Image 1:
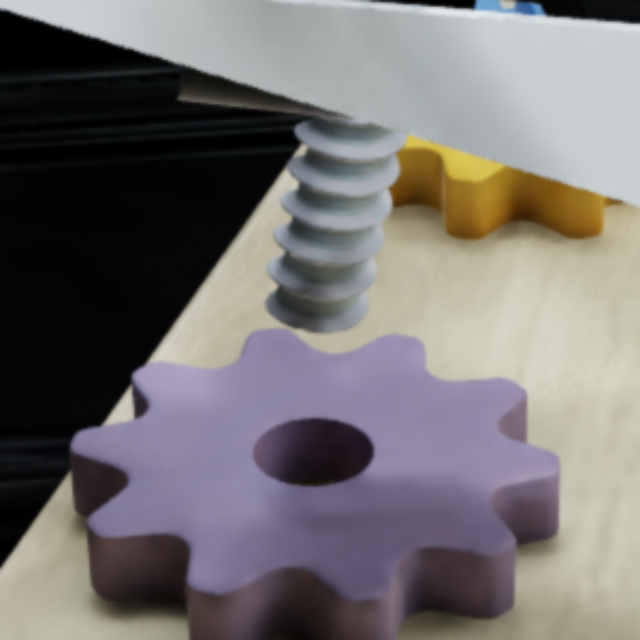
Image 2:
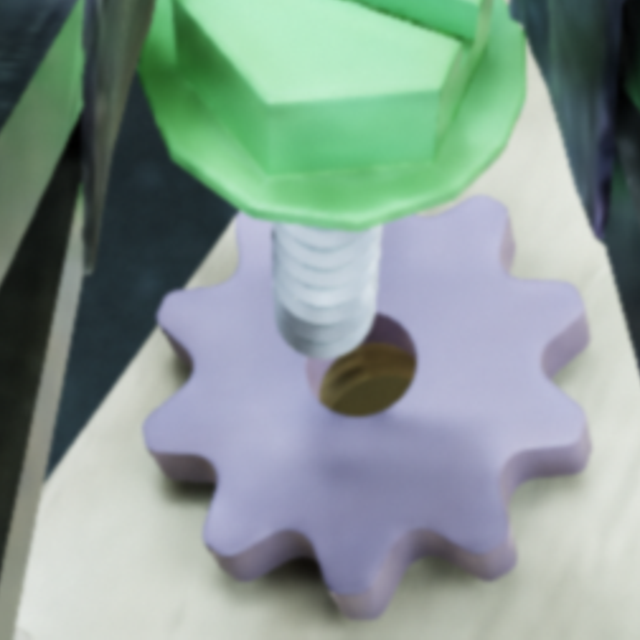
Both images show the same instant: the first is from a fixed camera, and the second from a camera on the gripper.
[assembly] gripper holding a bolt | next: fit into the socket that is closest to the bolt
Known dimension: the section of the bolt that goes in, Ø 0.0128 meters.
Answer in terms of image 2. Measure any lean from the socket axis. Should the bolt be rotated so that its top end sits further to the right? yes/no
no
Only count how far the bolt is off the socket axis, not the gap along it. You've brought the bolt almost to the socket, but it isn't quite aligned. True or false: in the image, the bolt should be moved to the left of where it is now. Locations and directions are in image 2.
False
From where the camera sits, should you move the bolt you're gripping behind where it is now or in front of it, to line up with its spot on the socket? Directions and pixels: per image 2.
Behind
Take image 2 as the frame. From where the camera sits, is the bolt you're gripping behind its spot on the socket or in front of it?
In front
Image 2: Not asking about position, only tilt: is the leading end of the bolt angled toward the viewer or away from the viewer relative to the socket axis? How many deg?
5° away
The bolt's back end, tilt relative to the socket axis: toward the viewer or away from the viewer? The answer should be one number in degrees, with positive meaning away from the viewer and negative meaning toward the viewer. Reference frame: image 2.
-5
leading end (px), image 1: (314, 313)
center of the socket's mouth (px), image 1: (313, 450)
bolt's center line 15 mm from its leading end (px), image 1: (341, 187)
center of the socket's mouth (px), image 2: (360, 362)
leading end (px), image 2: (323, 314)
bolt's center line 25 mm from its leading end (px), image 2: (328, 197)
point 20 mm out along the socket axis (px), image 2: (328, 281)
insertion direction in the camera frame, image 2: [0.22, 0.64, 0.74]
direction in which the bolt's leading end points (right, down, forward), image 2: [0.01, 0.64, 0.77]
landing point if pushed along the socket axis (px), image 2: (357, 394)
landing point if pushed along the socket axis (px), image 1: (318, 470)
